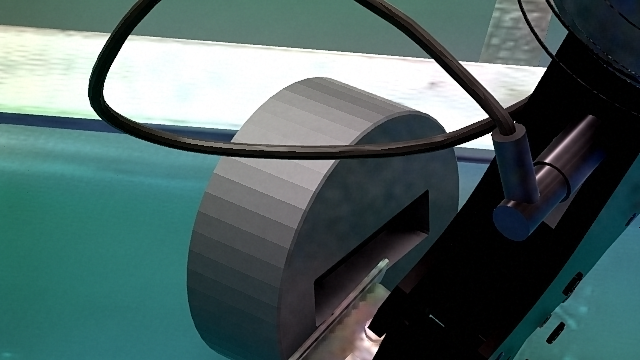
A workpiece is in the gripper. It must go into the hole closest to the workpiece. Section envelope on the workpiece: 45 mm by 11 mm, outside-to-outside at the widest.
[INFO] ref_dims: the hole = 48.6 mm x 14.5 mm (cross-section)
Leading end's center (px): (325, 324)
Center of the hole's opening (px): (373, 256)
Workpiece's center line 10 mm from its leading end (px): (357, 349)
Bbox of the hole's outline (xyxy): [313, 188, 429, 327]
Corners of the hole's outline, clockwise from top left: (313, 280), (428, 188), (429, 234), (316, 327)
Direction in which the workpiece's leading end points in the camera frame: [-0.77, -0.62, 0.18]
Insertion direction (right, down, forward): [-0.79, -0.32, 0.52]
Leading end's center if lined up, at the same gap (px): (386, 261)
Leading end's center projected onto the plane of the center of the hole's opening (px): (313, 318)
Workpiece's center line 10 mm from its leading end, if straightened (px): (358, 338)
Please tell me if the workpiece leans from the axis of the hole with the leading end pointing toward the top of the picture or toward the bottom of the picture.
Up
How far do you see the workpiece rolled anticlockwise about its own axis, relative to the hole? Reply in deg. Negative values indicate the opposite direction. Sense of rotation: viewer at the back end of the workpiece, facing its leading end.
12.7
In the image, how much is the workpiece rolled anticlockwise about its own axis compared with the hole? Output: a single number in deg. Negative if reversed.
12.7
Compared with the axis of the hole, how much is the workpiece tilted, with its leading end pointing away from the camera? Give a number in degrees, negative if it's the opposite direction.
-21.7
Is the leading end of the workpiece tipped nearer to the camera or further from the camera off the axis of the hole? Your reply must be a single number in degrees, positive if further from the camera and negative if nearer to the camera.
-21.7
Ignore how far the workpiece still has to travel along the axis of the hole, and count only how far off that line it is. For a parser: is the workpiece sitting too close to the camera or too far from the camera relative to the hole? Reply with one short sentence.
It is too close to the camera.
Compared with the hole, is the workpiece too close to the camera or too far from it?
Too close
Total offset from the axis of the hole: 26 mm
